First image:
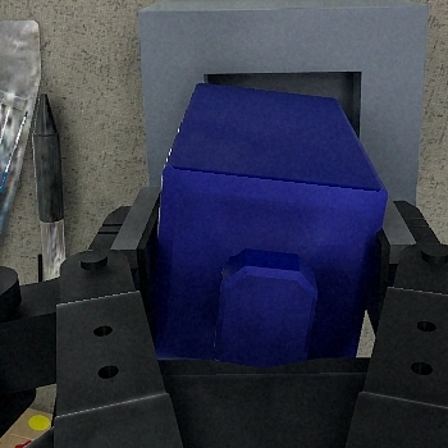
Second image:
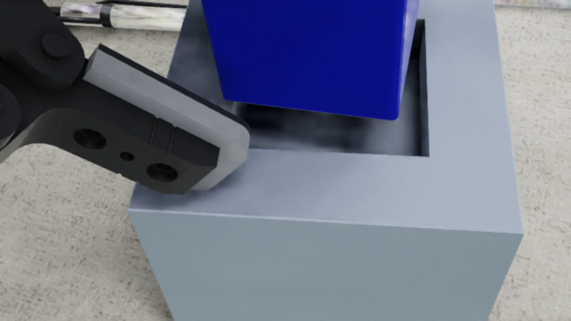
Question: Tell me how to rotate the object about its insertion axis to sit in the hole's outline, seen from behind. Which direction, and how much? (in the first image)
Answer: Counterclockwise, 8 degrees

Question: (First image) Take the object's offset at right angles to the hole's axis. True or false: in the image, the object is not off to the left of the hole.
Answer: False

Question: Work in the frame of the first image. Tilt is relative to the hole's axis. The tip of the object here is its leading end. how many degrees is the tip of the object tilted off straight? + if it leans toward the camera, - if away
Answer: +2°

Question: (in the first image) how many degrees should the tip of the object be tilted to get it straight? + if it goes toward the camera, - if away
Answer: -2°

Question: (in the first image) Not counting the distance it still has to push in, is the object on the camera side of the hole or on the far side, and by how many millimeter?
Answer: On the far side, 1.4 mm.

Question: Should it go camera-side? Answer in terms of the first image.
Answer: Yes.

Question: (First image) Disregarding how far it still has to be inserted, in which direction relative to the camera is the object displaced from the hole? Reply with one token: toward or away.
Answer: away
